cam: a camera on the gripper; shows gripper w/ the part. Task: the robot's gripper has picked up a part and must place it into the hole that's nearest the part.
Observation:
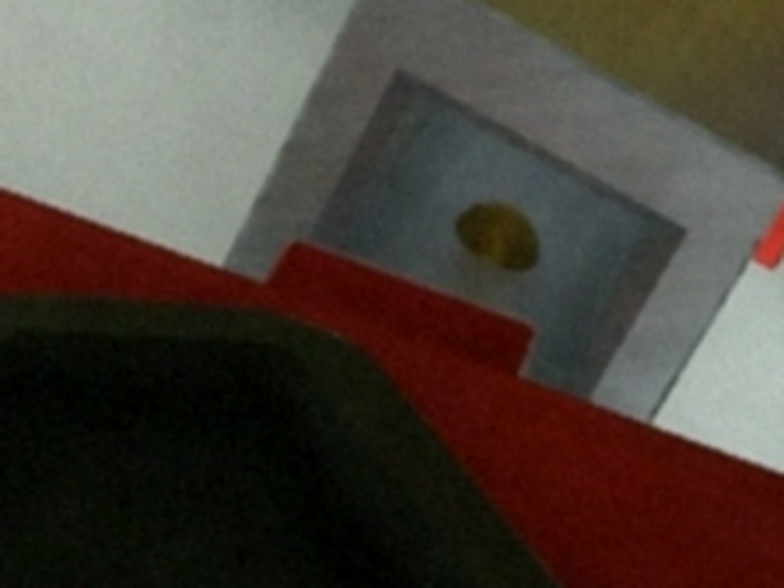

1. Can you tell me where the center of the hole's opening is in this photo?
(489, 245)
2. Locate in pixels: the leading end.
(415, 316)
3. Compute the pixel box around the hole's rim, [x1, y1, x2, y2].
[312, 81, 672, 404]
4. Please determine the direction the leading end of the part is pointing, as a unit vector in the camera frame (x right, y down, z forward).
[0.17, -0.30, 0.94]
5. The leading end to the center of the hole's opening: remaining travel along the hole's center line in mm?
1.2 mm
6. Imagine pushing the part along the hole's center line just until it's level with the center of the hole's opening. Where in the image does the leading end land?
(422, 306)
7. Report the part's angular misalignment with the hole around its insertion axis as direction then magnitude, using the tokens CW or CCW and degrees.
CCW 10.6
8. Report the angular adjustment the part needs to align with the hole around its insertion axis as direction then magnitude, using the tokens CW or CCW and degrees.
CW 10.6
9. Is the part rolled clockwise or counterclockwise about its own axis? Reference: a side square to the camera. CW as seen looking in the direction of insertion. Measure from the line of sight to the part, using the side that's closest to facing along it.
counterclockwise
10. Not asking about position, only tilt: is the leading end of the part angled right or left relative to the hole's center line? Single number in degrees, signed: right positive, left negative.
-0.7
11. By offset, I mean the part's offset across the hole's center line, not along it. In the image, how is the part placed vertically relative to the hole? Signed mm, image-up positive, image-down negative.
-3.4 mm
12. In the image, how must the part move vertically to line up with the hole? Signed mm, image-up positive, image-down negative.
+3.4 mm
